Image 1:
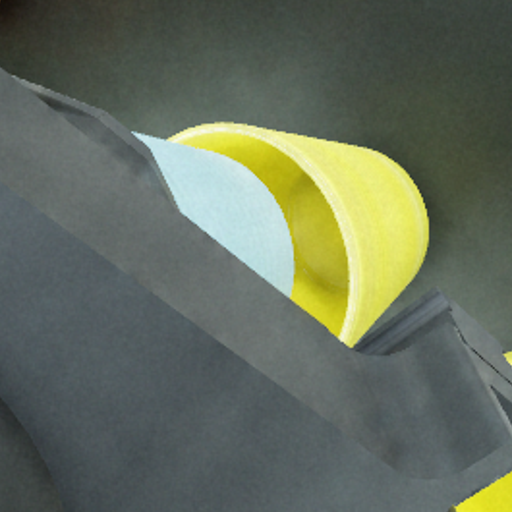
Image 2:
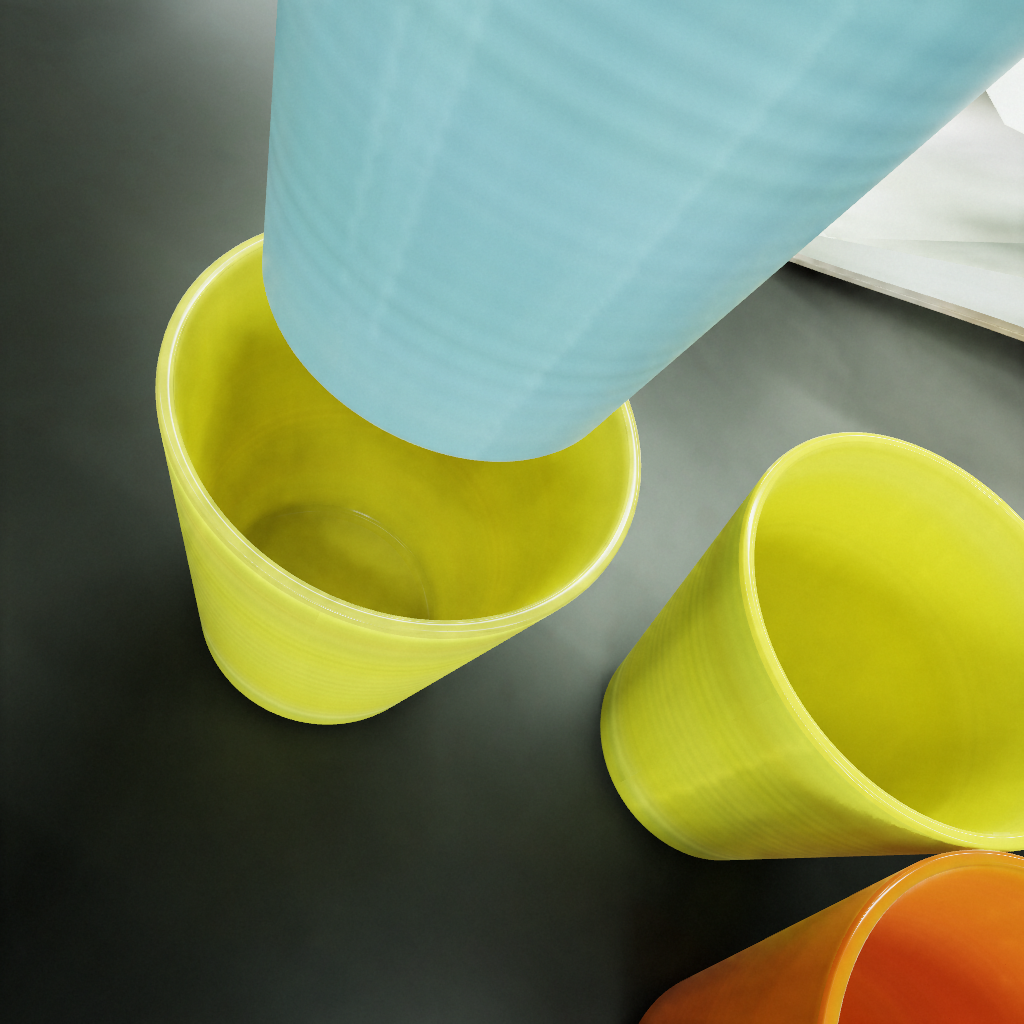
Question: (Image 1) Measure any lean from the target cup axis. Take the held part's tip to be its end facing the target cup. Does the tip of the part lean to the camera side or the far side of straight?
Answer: It leans to the far side, by 4.7°.
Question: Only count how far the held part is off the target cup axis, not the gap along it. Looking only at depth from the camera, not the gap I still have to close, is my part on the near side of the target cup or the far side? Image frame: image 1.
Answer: It's on the near side.
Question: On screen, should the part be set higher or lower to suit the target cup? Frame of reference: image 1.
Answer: lower
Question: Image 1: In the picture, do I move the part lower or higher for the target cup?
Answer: Move it lower in the picture.
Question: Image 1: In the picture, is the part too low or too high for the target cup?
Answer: It's too high in the picture.
